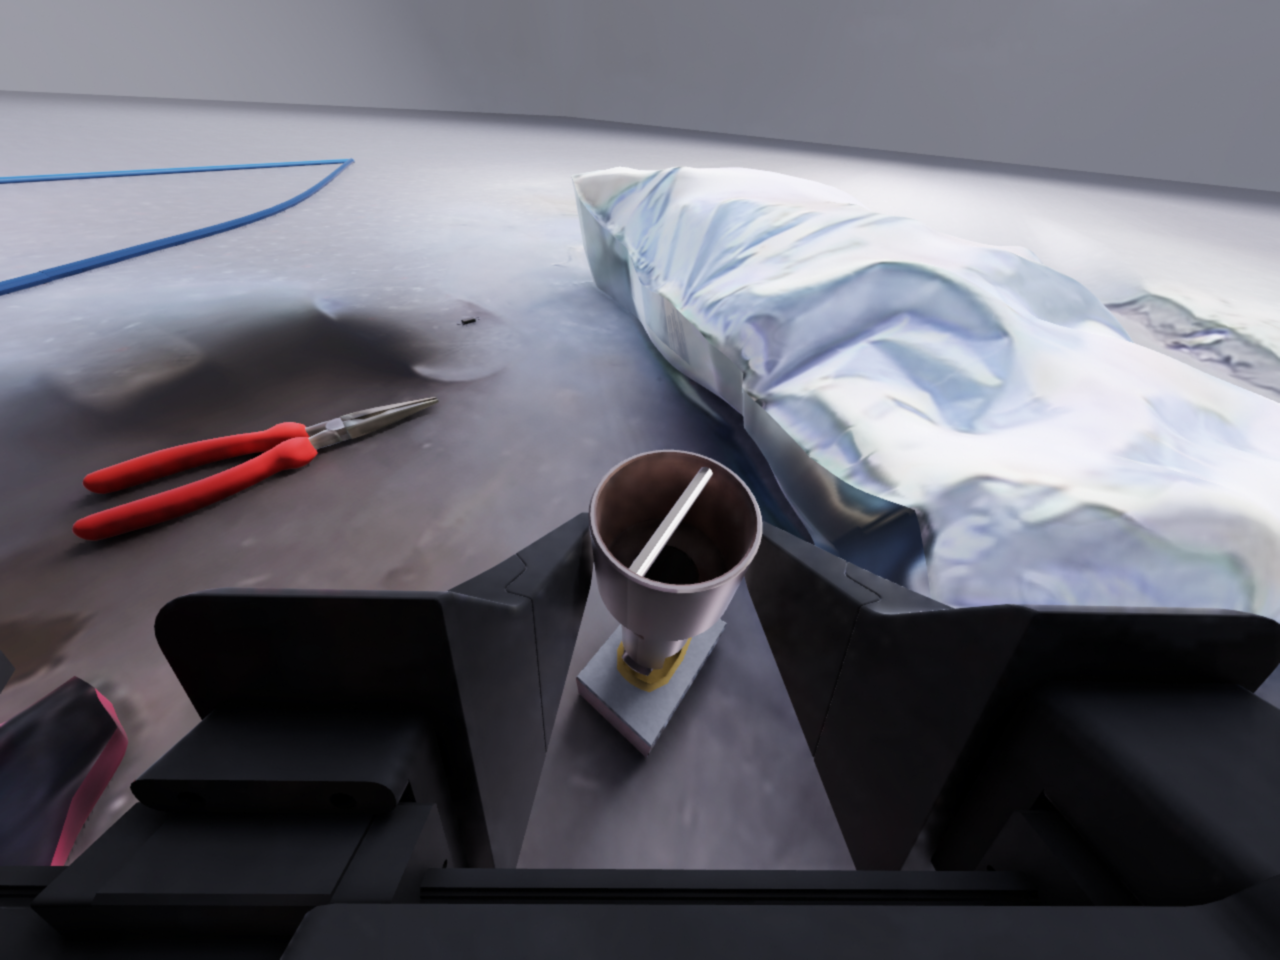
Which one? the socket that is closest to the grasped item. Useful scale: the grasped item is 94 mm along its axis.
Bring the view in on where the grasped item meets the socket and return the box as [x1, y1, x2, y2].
[480, 380, 830, 730]
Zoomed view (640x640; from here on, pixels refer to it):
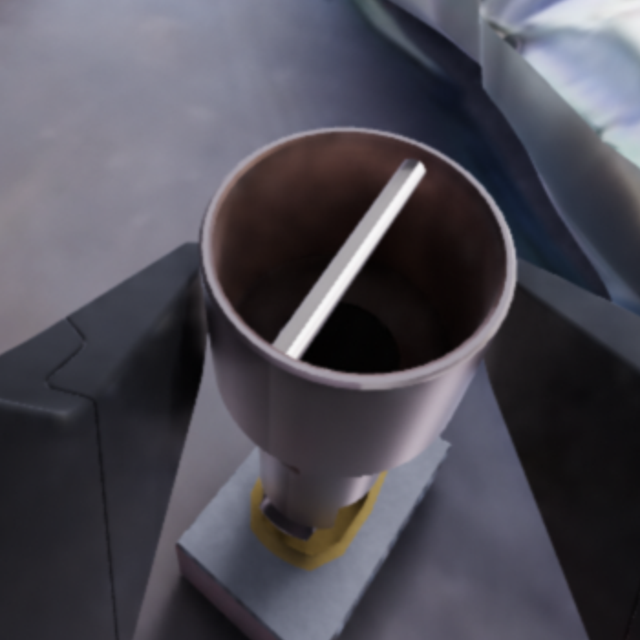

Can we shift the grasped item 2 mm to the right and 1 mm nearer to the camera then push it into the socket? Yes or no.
No. Tilt the grasped item's top 5 degrees further from the camera, pivoting on its bottom. Then make that move, and push it straight in.
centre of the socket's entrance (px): (322, 477)
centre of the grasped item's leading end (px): (317, 466)
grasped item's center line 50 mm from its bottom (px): (332, 377)
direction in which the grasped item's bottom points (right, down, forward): [-0.03, 0.65, 0.76]
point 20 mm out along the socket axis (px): (330, 442)
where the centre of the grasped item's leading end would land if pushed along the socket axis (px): (316, 473)
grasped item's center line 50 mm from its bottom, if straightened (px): (340, 359)
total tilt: 5 degrees
